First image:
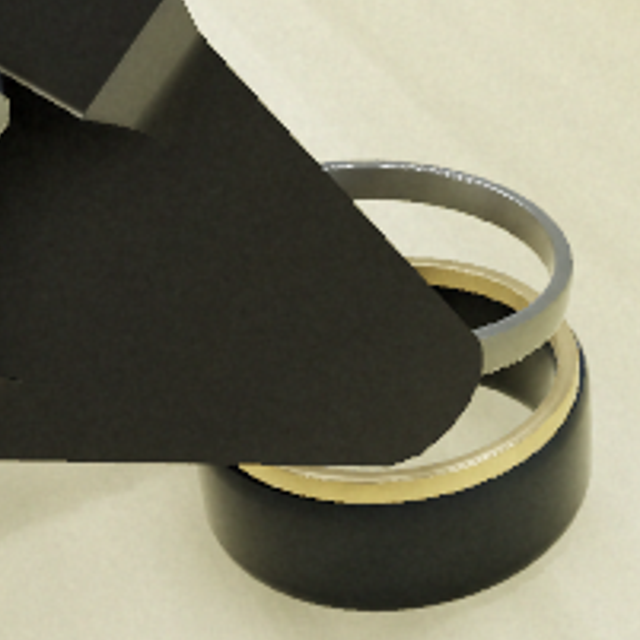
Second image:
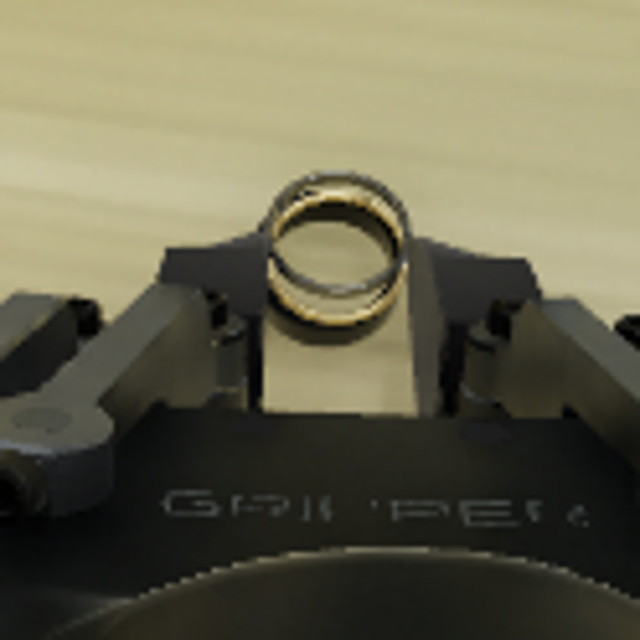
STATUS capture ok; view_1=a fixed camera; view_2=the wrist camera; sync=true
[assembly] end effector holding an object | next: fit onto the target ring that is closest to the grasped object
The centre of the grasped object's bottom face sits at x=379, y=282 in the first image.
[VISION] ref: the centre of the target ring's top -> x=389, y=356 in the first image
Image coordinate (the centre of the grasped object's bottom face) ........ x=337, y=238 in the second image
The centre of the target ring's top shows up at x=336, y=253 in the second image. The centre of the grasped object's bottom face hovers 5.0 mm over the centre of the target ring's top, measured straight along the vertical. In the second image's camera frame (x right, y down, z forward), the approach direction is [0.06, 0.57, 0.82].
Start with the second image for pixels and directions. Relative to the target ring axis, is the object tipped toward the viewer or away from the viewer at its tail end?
Away
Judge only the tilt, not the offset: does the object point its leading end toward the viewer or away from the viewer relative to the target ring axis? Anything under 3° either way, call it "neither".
Toward
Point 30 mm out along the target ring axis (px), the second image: x=342, y=150
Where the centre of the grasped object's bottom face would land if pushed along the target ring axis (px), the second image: x=336, y=253
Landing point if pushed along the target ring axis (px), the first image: x=387, y=356
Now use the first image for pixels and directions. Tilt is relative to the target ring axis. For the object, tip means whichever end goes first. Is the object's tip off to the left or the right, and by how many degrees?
The left, 7.0°
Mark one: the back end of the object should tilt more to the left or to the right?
left
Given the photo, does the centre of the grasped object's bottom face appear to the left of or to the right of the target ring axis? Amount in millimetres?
Left, 0.1 mm
